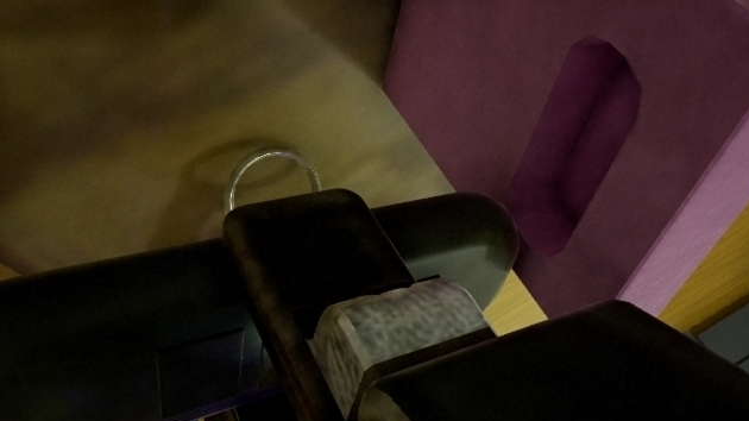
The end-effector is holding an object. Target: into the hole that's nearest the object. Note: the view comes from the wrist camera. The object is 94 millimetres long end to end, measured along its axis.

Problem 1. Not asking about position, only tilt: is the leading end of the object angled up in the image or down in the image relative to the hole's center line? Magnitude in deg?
up, 1°

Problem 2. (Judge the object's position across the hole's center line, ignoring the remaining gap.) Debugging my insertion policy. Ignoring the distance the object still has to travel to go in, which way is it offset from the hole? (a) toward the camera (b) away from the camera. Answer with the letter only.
b

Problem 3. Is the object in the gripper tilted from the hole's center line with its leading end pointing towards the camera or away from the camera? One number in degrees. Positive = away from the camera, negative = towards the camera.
+1

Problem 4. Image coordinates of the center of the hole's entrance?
(565, 156)

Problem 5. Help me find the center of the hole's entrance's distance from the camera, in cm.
11.6 cm

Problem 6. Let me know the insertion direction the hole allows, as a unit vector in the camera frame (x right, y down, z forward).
[0.83, -0.19, 0.52]

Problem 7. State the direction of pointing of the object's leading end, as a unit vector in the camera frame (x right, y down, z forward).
[0.82, -0.21, 0.53]

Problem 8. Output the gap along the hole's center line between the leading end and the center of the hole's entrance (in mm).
1.0 mm

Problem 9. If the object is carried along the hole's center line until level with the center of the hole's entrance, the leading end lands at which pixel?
(504, 256)

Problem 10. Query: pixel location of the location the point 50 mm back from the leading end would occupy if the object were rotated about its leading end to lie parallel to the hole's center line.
(262, 315)

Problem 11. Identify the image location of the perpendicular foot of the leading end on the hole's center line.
(560, 157)
